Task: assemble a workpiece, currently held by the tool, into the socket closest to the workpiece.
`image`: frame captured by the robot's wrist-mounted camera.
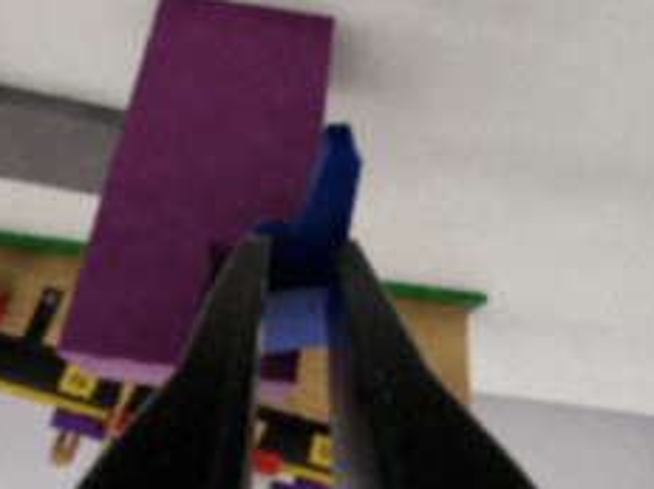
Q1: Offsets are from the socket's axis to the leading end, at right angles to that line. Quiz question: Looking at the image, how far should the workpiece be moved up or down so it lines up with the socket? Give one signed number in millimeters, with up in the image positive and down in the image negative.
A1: +8 mm

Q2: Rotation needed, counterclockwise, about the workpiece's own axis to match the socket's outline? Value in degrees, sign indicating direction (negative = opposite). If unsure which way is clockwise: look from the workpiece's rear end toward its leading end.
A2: -13.0

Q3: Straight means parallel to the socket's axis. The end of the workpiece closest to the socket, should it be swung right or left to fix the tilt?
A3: It should be swung left.

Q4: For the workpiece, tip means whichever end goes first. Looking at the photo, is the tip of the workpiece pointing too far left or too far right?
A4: It's pointing too far right.

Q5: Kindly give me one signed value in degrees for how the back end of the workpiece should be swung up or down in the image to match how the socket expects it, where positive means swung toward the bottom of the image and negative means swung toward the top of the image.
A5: +9.9°

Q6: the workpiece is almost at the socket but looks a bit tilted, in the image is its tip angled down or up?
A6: its tip is angled down.

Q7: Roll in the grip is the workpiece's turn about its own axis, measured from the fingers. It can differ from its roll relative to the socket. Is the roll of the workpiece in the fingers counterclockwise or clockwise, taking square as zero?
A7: Counterclockwise

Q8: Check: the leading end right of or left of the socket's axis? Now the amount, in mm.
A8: Right, 10 mm

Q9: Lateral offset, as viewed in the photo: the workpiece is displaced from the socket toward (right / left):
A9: Right
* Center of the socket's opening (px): (243, 283)
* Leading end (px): (294, 316)
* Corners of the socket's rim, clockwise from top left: (210, 243), (286, 254), (278, 325), (197, 314)
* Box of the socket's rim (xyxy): [197, 243, 286, 325]
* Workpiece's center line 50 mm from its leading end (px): (305, 172)

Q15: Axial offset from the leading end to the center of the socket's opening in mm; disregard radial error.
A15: Hard to tell from nearly end-on: about 4 to 19 mm. A side view would help.
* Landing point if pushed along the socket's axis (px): (288, 327)
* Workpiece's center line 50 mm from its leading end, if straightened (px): (336, 237)
